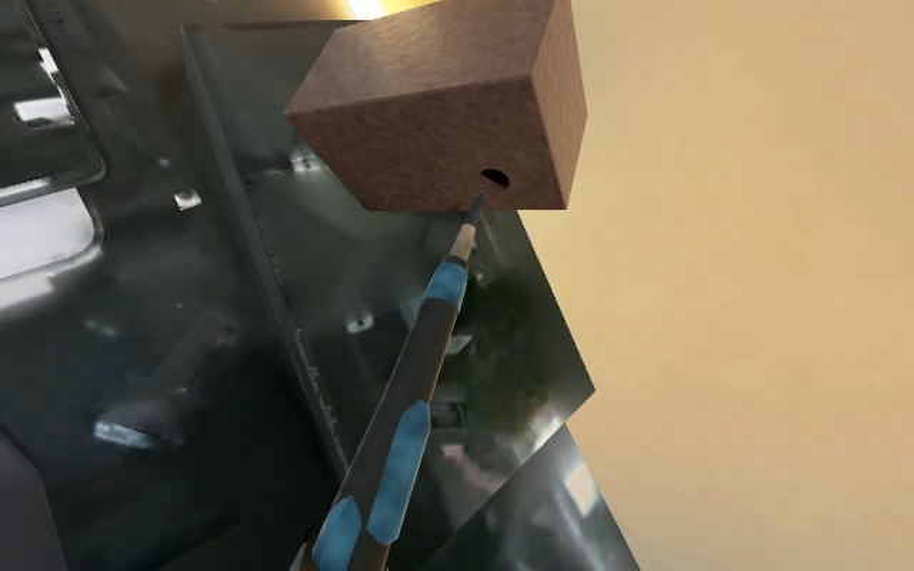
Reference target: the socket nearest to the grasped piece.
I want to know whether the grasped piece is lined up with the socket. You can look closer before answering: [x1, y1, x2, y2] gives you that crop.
[410, 120, 570, 280]
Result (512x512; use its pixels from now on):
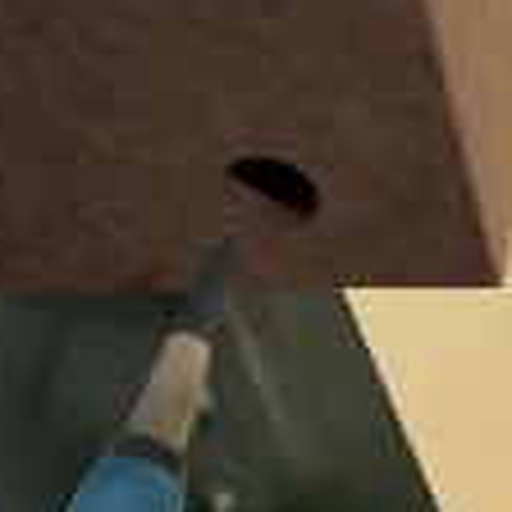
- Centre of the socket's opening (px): [269, 193]
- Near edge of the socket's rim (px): [280, 160]
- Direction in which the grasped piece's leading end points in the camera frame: [0.29, -0.83, 0.48]
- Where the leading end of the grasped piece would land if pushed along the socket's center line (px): [251, 169]
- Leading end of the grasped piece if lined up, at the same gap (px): [248, 258]
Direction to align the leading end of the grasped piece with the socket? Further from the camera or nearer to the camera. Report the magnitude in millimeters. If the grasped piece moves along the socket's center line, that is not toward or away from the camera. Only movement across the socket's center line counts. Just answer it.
Further, 3 mm
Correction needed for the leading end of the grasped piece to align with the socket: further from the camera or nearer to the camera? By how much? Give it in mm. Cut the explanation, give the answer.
Further, 3 mm
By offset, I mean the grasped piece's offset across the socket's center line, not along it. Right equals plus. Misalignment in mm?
-3 mm
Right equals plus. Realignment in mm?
3 mm
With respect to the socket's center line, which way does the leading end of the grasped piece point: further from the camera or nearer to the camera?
Further
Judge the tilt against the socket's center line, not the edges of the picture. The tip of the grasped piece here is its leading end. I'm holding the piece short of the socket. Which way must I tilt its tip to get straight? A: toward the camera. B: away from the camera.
A
